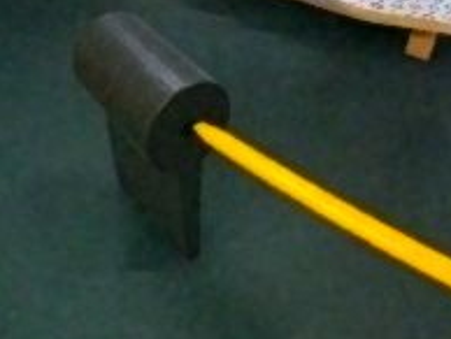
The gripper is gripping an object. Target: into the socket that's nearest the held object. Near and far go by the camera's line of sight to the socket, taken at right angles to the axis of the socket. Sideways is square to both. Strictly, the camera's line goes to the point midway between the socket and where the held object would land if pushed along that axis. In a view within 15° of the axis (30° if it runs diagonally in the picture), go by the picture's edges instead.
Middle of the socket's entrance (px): (190, 129)
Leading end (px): (196, 124)
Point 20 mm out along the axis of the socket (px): (233, 167)
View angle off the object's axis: 47°
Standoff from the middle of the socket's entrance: 8.0 mm
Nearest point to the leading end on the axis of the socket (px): (206, 143)
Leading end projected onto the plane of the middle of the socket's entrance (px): (180, 110)

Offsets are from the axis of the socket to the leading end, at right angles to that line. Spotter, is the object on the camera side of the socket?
Yes

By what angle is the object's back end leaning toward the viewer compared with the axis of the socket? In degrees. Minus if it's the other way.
5

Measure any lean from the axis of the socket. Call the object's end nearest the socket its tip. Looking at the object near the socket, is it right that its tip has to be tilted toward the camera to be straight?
Yes

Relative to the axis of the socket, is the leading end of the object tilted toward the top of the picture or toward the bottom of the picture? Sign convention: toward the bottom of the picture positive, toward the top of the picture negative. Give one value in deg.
6
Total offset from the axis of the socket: 9.3 mm
